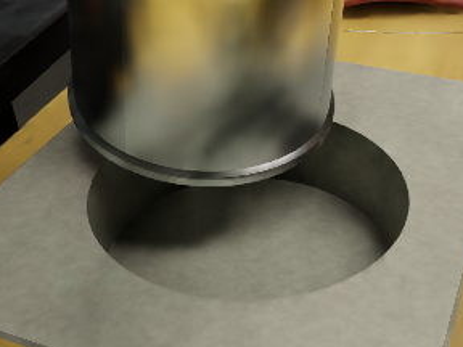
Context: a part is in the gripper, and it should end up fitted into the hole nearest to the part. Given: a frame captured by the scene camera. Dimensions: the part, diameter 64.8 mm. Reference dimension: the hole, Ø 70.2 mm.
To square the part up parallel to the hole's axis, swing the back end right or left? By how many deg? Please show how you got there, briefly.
Lower end at [203, 95]
20 mm back along its center line: [206, 18]
If it were straight, that would be at [197, 12]
The difference has a component of 8.1 px right
At about 4.49 px/mm, that's 8.1 / 4.49 = 1.8 mm
Its back end leans asin(1.8 / 20) = 5° that way, so its lower end points left
Answer: 5° left
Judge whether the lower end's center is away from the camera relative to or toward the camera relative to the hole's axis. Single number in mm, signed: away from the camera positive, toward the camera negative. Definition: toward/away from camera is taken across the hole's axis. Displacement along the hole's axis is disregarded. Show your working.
Lower end at [203, 95], hole at [247, 187]
Gap along the axis ≈ 6.1 mm
Pushed straight in, it lands at [204, 117]
Its miss has a component of 71.5 px away from the camera
Scale that way ≈ 2.31 px/mm
Offset = 71.5 / 2.31 = 31.0 mm
Answer: +31.0
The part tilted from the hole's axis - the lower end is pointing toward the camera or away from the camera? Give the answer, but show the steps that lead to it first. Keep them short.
If it were straight, the part would be seen about 62° from end-on
It's seen about 54° from end-on
Its back end leans 62 - 54 = 8° toward the camera, so its lower end points away from the camera
Answer: Away
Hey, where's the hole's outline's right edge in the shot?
[406, 181]
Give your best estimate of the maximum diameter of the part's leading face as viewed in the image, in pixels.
265
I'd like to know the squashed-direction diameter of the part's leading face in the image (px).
162
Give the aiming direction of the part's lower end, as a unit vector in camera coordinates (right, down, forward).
[-0.08, 0.59, 0.80]
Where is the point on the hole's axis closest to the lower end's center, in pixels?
[247, 164]
